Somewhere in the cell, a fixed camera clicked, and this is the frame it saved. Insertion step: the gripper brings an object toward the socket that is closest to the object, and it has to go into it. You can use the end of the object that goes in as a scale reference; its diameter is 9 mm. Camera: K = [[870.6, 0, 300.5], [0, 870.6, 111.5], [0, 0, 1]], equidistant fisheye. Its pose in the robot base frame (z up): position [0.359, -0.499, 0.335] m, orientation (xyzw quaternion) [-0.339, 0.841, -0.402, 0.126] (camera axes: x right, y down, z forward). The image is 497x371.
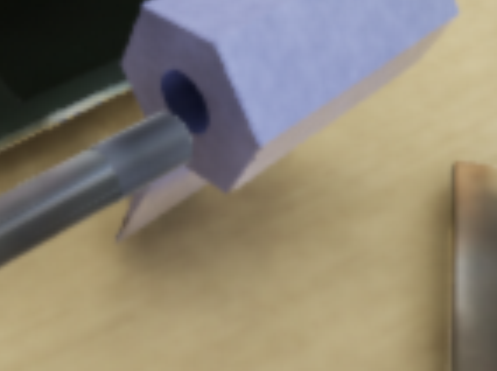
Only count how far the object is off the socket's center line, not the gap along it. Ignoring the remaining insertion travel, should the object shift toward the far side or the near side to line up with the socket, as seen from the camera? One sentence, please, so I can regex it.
It should shift toward the far side.

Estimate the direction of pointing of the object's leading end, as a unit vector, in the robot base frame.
[0.02, -1.00, -0.10]

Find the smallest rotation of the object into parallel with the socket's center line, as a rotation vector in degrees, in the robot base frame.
[-5, 0, -1]

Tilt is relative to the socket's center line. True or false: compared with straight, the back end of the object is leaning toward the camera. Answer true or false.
true

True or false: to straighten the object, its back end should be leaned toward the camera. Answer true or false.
false

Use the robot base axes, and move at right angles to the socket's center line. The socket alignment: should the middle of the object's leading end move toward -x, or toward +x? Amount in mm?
+x, 6.1 mm

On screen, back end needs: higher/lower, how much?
Lower, 3°

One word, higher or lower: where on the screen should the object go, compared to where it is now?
higher

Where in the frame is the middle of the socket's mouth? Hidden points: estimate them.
[184, 102]

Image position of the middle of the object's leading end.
[177, 135]

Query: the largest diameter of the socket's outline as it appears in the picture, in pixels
73 px

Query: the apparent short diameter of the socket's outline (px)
36 px

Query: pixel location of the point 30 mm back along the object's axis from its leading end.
[19, 220]

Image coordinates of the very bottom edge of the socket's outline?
[203, 133]

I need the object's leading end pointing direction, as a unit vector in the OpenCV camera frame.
[0.65, -0.38, 0.66]

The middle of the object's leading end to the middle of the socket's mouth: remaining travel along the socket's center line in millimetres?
7.0 mm

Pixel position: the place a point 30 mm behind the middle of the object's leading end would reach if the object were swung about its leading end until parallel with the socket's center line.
[20, 233]

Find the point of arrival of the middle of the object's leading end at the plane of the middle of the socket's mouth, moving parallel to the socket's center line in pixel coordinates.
[209, 115]

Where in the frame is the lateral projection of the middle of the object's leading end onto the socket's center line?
[152, 121]
